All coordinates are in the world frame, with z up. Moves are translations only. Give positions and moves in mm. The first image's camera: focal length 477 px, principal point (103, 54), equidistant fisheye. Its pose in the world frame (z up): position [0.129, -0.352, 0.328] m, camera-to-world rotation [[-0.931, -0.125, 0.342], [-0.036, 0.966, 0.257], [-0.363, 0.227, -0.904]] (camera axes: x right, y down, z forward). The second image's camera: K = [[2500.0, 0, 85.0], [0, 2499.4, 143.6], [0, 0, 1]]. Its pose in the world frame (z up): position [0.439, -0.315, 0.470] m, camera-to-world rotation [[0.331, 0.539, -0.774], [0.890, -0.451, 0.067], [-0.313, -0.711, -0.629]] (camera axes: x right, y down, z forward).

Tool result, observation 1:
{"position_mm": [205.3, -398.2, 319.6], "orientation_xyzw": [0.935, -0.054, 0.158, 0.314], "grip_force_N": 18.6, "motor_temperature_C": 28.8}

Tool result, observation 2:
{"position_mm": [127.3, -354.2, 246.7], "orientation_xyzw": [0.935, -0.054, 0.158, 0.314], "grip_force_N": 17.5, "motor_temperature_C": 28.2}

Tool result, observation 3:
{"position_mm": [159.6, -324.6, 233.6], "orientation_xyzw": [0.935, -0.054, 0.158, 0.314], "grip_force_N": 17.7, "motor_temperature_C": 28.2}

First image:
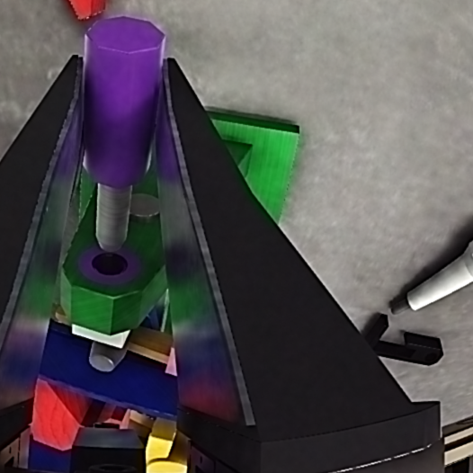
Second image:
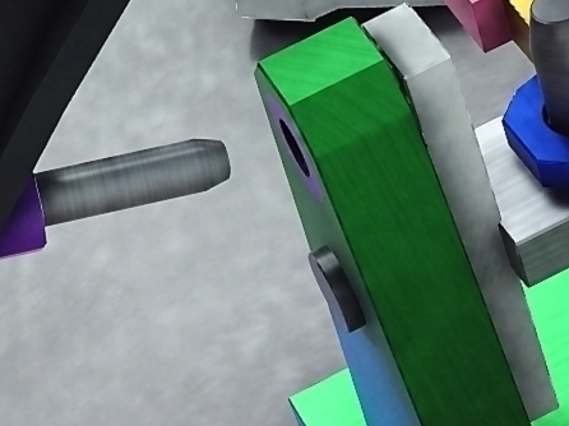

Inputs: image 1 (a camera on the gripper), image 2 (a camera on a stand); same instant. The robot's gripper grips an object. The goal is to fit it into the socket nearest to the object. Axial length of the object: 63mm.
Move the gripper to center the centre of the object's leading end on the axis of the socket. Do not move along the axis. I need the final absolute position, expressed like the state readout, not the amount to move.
[160.6, -324.6, 230.2]
